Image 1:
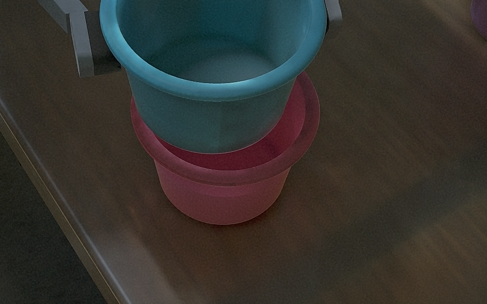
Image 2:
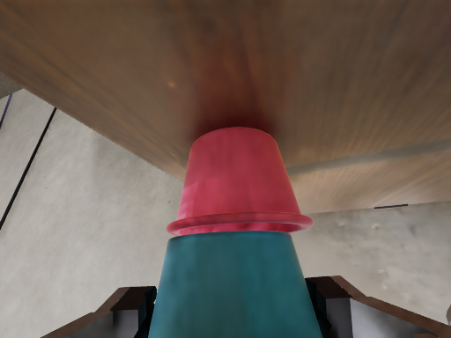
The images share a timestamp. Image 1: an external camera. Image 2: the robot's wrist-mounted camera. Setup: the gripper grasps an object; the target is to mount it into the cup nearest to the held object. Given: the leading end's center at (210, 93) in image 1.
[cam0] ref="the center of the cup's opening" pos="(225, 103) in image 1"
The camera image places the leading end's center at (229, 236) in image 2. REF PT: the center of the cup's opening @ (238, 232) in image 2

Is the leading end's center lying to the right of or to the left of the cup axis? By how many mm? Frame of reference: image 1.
left, 6 mm
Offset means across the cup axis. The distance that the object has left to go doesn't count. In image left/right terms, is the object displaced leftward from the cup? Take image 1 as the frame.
Yes
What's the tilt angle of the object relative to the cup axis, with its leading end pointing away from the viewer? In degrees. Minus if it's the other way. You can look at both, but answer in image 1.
0
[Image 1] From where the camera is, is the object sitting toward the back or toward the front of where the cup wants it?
back
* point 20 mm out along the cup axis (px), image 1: (227, 68)
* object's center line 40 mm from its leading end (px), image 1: (213, 19)
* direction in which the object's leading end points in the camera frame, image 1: [-0.06, 0.57, 0.82]
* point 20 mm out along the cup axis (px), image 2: (241, 277)
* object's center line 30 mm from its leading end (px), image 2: (233, 314)
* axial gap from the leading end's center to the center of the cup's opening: 2 mm
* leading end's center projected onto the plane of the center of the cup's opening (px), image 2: (229, 231)
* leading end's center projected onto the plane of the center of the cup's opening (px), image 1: (210, 97)
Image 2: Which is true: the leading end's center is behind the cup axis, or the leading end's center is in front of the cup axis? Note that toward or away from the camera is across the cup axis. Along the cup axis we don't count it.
in front
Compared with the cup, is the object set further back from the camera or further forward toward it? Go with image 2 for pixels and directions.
Further forward
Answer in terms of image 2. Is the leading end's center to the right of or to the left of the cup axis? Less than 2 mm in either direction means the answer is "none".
left
